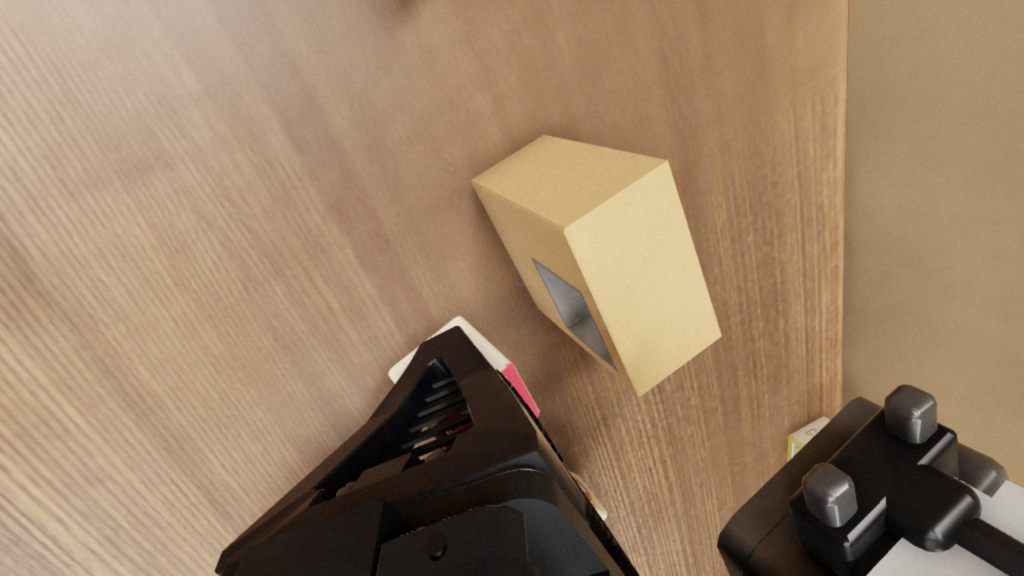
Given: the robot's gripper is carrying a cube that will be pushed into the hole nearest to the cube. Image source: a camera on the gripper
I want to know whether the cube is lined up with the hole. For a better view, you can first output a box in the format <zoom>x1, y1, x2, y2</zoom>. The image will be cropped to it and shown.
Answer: <zoom>400, 260, 660, 520</zoom>
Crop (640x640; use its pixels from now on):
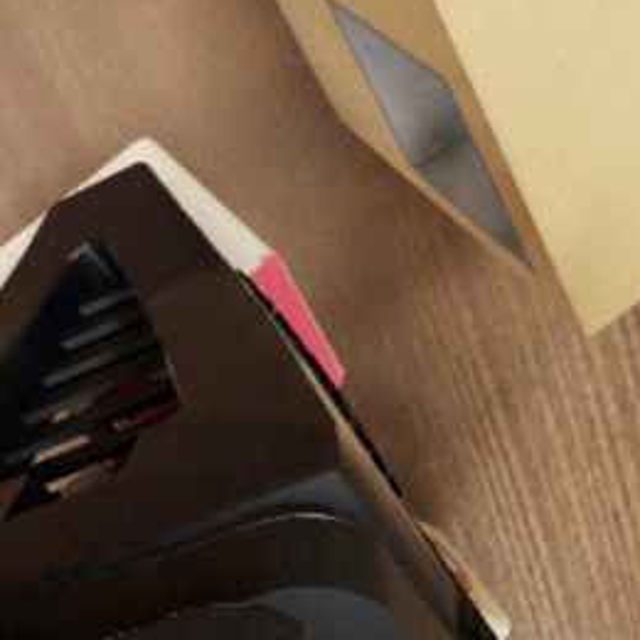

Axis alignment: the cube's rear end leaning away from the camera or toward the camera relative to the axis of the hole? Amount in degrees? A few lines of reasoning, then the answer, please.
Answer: If it were straight, the cube would be seen about 87° from end-on
It's seen about 82° from end-on
Its rear end leans 87 - 82 = 5° toward the camera, so its leading end points away from the camera
So: Toward, 5°

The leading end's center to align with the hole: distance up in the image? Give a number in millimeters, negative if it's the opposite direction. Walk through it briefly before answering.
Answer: Leading end at (248, 254), hole at (426, 129)
Gap along the axis ≈ 29.5 mm
Pushed straight in, it lands at (427, 130)
Its miss has a component of 1.6 px down in the image
Scale that way ≈ 7.39 px/mm
Offset = 1.6 / 7.39 = 0.2 mm
So: 0.2

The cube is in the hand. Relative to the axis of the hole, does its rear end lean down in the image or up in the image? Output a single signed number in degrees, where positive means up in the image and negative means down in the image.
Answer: -5

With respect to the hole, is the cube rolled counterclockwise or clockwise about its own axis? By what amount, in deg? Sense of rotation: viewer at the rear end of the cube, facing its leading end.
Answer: Clockwise, 12°

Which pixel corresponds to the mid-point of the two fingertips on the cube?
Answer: (186, 292)

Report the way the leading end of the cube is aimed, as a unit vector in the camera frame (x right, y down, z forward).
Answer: [0.76, -0.61, 0.24]

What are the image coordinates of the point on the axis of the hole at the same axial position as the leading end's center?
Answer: (247, 253)
